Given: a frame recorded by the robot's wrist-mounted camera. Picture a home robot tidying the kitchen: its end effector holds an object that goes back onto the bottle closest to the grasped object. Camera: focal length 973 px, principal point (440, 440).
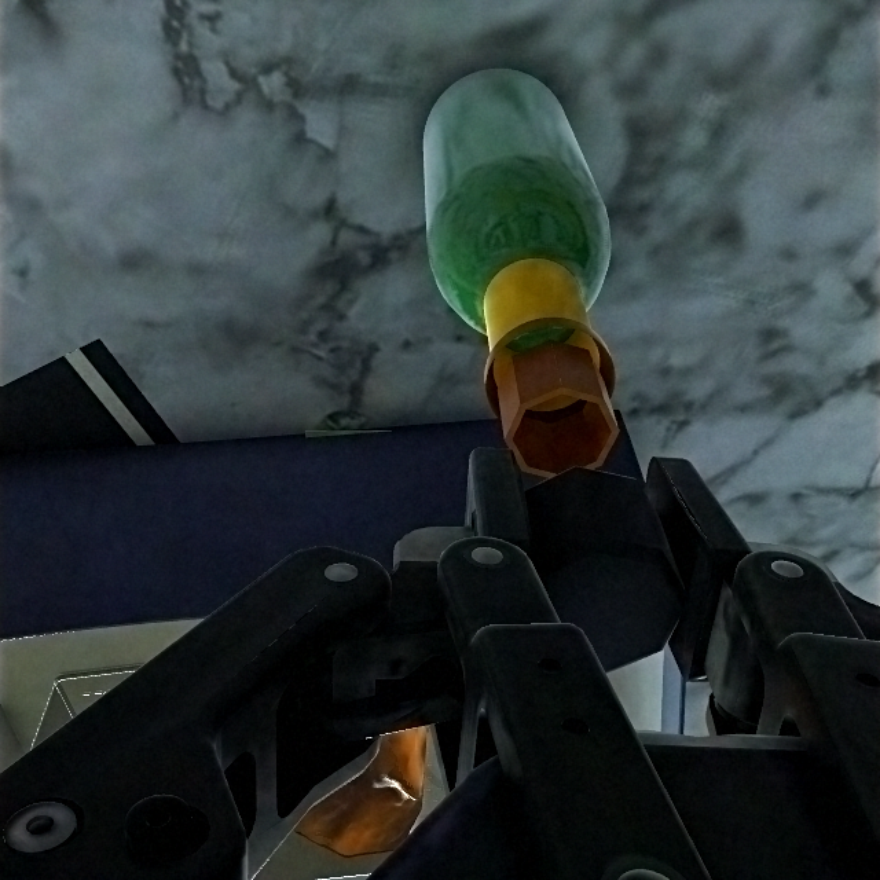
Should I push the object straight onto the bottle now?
No. Swing the object's tail end 4° away from the viewer, pivoting on its leading end. Shift the object 0.6 mm to the right and 1.0 mm away from the viewer. Then guide it straight on.
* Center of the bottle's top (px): (562, 435)
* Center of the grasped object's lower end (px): (579, 528)
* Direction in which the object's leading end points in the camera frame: [-0.02, -0.52, 0.85]
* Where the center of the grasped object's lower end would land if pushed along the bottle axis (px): (558, 432)
